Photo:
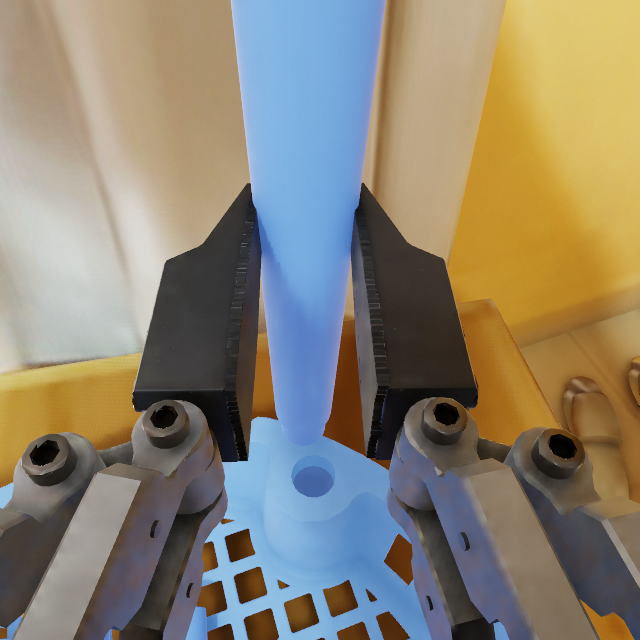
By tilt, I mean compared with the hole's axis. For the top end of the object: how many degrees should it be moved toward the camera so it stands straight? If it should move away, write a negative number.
-8°
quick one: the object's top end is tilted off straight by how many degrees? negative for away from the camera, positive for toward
+8°
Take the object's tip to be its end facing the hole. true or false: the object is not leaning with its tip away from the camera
false
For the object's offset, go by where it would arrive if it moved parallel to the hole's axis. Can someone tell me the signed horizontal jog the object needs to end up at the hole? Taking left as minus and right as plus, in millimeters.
+3.8 mm
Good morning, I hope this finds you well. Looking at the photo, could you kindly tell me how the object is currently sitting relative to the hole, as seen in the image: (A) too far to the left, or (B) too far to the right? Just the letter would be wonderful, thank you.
A
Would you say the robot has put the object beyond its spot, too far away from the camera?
Yes
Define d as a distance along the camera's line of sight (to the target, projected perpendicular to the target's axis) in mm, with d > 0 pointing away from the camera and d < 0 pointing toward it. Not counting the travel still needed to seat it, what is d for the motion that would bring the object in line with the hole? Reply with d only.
-12.9
